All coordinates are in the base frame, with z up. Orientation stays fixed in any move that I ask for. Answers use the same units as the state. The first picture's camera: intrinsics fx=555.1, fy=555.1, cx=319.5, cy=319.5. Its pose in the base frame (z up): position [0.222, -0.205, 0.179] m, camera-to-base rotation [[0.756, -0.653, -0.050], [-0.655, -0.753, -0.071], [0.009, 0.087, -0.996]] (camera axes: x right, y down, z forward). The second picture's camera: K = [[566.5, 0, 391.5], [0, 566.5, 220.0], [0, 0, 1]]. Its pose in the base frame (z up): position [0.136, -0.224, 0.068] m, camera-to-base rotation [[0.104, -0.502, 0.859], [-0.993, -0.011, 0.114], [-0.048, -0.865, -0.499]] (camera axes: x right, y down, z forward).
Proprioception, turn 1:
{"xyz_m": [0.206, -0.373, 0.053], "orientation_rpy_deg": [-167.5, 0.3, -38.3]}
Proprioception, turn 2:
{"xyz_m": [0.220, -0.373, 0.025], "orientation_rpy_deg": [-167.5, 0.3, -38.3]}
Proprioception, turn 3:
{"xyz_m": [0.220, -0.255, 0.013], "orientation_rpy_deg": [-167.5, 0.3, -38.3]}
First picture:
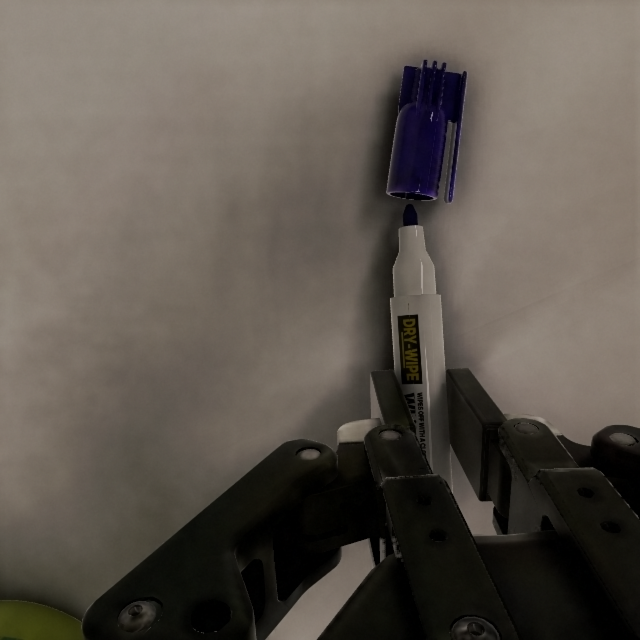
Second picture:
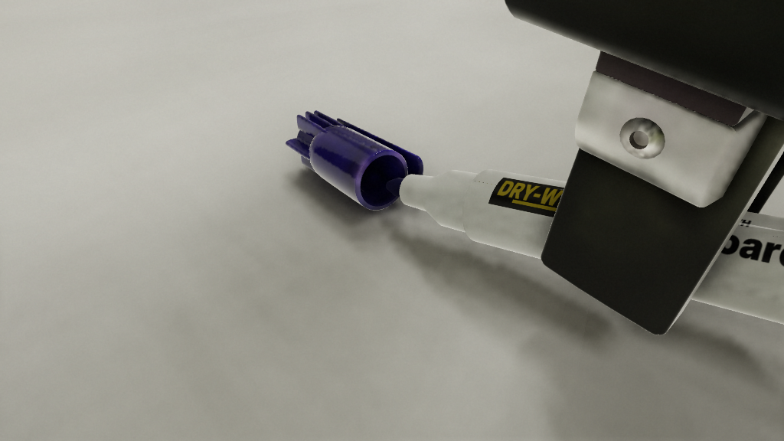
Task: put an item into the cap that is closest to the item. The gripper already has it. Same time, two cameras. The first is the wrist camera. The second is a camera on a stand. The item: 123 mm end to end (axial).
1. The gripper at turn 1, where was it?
[0.206, -0.373, 0.053]
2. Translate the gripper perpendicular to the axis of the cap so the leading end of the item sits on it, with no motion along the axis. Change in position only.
[0.000, 0.000, 0.000]
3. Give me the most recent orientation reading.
[-167.5, 0.3, -38.3]
